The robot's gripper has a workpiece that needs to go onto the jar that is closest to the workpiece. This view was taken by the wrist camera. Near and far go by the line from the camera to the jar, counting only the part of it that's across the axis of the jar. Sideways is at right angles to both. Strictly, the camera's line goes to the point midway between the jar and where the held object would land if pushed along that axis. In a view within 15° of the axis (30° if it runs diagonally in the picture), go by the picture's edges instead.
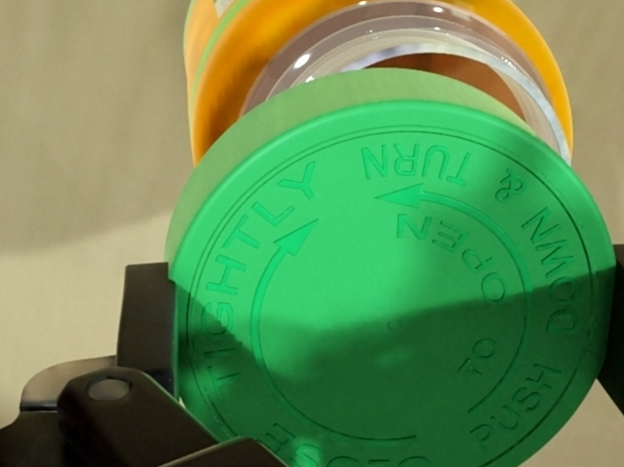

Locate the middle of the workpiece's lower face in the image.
(371, 271)

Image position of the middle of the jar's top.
(421, 197)

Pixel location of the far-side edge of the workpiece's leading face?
(461, 422)

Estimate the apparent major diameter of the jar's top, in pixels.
309 px

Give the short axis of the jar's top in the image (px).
286 px

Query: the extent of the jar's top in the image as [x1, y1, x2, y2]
[267, 44, 573, 335]

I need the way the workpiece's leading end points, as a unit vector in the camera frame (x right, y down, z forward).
[-0.06, -0.33, 0.94]

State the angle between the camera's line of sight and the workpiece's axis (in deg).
27.0°

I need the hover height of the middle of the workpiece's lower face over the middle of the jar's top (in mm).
33.7 mm

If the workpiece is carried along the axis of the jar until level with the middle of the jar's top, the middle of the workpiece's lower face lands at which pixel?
(342, 205)

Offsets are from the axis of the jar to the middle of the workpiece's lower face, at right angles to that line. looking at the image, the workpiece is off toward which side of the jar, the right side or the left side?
the left side

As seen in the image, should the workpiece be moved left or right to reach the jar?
Right

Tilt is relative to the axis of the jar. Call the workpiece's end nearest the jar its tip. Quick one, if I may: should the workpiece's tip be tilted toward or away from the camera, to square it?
Away

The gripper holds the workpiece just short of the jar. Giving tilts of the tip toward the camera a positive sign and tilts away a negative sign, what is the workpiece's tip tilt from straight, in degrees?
+1.8°
